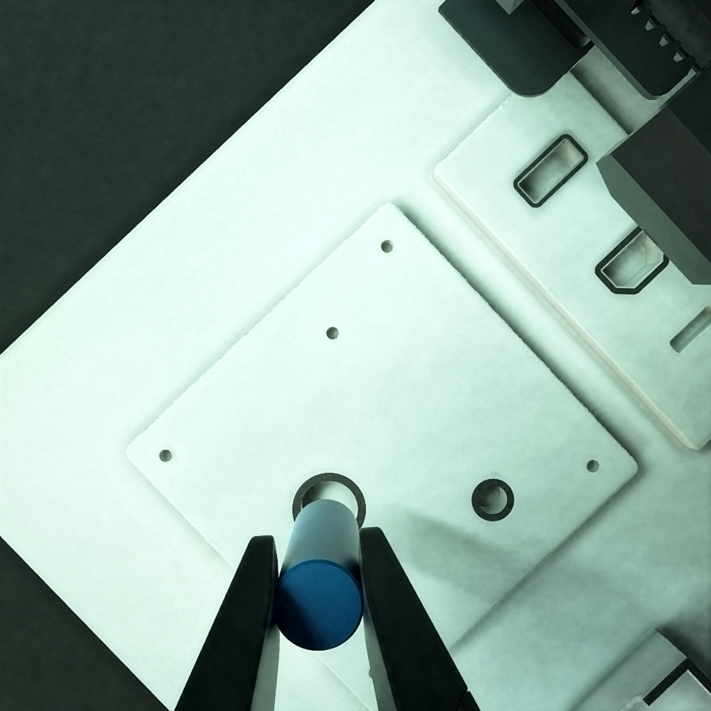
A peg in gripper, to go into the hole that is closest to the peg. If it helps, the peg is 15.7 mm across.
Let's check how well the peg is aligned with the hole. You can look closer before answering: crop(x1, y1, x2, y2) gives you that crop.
crop(200, 400, 450, 650)
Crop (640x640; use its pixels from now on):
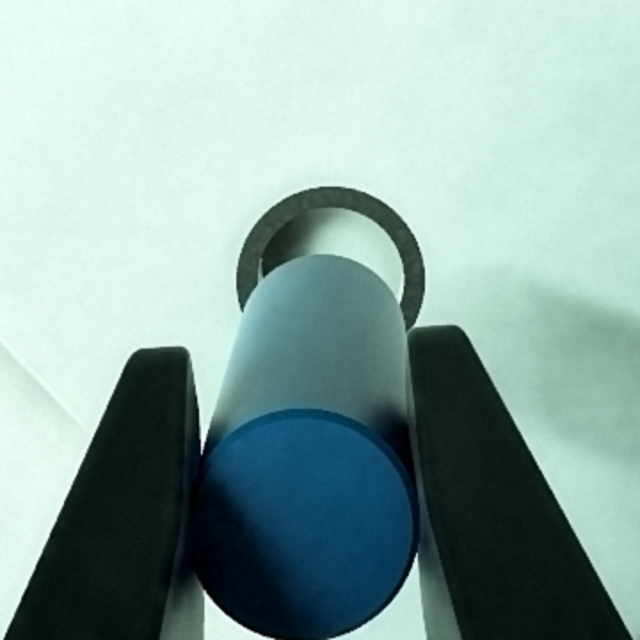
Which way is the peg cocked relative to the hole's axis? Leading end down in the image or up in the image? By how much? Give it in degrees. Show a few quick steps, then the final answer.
Leading end at (322,336)
30 mm back along its center line: (312,437)
If it were straight, that would be at (311,440)
The difference has a component of 3.7 px up in the image
At about 12.85 px/mm, that's 3.7 / 12.85 = 0.3 mm
Its rear end leans asin(0.3 / 30) = 1° that way, so its leading end points down in the image
Answer: Down, 1 deg
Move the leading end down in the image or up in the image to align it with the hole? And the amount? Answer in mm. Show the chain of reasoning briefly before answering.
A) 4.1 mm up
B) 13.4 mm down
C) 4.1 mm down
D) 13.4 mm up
Leading end at (322,336), hole at (330,280)
Gap along the axis ≈ 39.1 mm
Pushed straight in, it lands at (331,245)
Its miss has a component of 35.4 px up in the image
Scale that way ≈ 8.54 px/mm
Offset = 35.4 / 8.54 = 4.1 mm
Answer: C
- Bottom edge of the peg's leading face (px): (322,419)
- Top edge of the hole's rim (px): (330,206)
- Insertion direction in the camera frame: [-0.02, -0.02, 1.00]
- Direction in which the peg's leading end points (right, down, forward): [-0.02, -0.01, 1.00]
